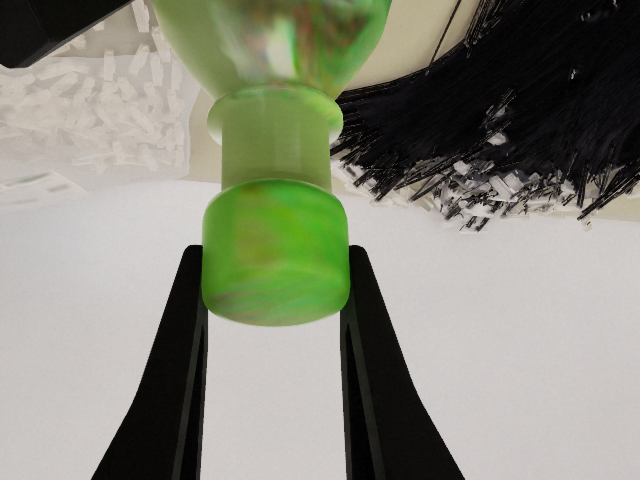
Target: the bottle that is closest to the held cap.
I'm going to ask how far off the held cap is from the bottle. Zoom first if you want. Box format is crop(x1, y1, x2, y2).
crop(140, 140, 380, 380)
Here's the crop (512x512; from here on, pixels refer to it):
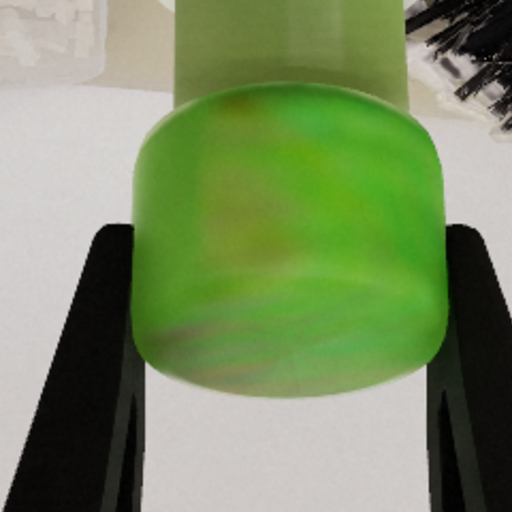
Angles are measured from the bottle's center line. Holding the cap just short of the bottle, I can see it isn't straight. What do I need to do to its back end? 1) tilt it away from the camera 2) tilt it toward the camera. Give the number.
1
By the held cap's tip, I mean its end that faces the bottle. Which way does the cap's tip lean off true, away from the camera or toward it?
Away
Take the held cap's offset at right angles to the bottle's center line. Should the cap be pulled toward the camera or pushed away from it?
pushed
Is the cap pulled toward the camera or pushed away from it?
pulled
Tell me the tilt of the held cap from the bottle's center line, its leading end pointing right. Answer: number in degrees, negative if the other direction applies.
0
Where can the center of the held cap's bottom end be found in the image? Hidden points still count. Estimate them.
(288, 168)
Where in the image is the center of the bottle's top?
(292, 116)
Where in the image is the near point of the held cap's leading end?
(287, 79)
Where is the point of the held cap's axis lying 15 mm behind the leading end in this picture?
(290, 306)
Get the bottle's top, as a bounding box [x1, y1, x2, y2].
[173, 64, 409, 160]
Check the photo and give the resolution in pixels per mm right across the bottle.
9.7
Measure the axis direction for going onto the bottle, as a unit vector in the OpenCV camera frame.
[-0.03, -0.94, 0.34]
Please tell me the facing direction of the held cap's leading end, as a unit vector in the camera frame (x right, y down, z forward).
[-0.04, -0.87, 0.49]
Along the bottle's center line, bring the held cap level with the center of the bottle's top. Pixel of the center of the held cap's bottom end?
(288, 101)
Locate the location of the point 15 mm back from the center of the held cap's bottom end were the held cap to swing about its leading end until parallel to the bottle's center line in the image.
(290, 315)
